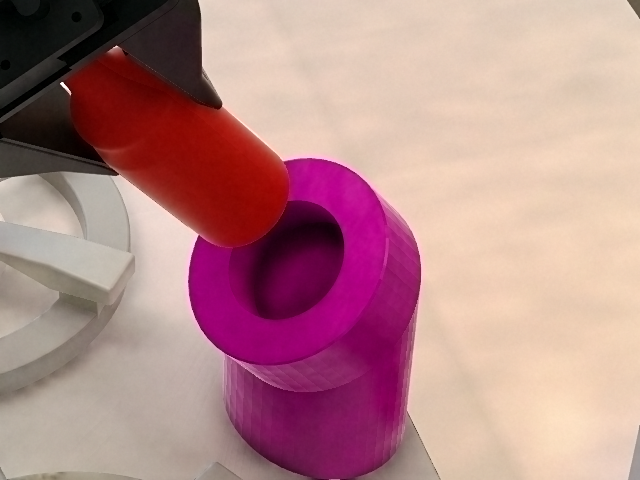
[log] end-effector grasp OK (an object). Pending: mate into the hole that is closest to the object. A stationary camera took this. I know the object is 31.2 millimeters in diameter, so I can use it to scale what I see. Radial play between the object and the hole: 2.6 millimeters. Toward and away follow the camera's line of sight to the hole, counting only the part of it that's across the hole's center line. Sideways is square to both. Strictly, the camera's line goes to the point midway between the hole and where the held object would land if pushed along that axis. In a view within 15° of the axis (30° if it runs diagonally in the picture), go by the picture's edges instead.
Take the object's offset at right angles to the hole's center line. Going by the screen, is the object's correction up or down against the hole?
The correction is down on the screen.
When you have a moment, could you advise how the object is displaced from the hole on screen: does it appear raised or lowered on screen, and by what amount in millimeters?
Raised, 5.3 mm
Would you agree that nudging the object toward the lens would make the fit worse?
No
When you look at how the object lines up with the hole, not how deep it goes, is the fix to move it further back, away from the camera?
No
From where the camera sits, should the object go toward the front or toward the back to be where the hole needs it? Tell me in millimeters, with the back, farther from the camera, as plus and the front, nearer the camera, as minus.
-11.3 mm
